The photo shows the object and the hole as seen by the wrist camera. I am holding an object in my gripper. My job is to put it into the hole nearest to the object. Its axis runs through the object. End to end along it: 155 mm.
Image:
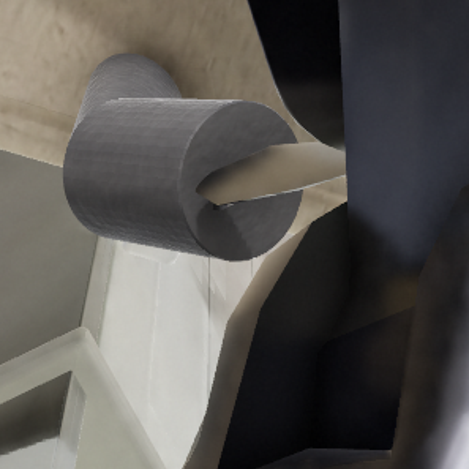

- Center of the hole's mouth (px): [244, 180]
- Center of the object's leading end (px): [206, 180]
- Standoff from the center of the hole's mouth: 3.4 mm
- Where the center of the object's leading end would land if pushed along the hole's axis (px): [197, 179]

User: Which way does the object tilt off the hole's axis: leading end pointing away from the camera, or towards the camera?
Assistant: Away

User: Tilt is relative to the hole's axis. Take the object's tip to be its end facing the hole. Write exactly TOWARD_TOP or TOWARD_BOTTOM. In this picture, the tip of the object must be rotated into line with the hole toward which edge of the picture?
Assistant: TOWARD_TOP

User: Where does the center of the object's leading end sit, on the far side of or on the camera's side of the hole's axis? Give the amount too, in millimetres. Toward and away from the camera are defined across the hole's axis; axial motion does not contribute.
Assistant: Camera's side, 12.2 mm

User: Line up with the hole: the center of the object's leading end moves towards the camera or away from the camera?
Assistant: Away
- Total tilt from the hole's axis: 9 degrees
